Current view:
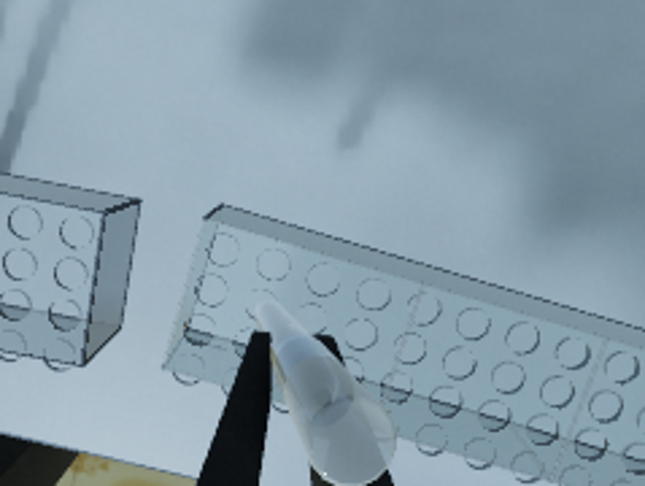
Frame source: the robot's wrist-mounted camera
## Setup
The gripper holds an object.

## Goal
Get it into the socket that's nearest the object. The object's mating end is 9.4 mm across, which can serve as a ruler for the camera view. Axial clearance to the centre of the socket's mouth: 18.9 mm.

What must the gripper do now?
Tilt the object's back end 5° left and 12° away from the camera, pivoting on its leading end. Move the object 3.3 mm left and 3.5 mm away from the camera. Then slide it straight in.
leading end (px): [268, 313]
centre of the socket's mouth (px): [261, 305]
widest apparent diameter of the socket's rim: 32 px
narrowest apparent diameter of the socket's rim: 31 px
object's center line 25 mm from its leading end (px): [274, 322]
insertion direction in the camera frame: [0.04, -0.14, 0.99]
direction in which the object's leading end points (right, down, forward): [-0.10, 0.05, 0.99]
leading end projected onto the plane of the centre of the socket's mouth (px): [272, 298]
